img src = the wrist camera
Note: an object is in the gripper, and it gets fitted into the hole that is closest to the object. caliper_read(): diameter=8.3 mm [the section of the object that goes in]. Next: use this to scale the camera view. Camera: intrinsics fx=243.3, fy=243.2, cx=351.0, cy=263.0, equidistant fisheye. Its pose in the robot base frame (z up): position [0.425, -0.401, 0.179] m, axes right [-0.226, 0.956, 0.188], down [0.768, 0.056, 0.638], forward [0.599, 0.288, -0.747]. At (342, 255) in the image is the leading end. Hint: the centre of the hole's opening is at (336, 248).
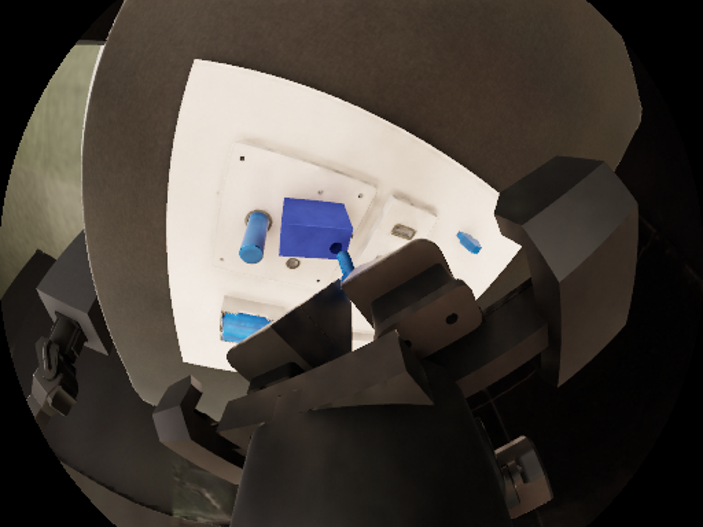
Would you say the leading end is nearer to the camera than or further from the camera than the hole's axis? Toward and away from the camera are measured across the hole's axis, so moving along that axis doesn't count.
Further

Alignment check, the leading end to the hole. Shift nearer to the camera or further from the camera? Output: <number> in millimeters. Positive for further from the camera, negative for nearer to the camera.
-1.9

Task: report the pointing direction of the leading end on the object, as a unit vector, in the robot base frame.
[-0.07, -0.09, -0.99]

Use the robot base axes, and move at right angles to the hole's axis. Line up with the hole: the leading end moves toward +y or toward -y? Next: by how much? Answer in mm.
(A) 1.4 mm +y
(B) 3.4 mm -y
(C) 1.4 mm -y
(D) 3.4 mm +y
B

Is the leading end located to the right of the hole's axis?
Yes

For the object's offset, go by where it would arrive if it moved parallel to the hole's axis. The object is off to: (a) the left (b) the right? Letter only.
b

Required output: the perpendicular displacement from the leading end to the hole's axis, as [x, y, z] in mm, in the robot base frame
[-0.7, -3.4, 0.0]

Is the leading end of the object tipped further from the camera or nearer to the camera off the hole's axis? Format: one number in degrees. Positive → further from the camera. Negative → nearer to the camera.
-6

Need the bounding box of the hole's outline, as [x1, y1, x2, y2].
[329, 242, 343, 253]

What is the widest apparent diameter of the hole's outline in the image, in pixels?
14 px

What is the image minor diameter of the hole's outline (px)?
11 px

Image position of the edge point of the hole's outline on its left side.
(329, 250)

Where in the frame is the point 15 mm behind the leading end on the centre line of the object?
(348, 272)

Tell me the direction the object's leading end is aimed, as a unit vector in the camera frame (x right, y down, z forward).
[-0.26, -0.69, 0.68]

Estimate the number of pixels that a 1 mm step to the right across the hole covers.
1.5

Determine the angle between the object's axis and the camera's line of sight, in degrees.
45 deg

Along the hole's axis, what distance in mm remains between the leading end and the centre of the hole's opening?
6.1 mm

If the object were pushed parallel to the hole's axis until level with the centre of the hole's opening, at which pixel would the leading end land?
(341, 249)
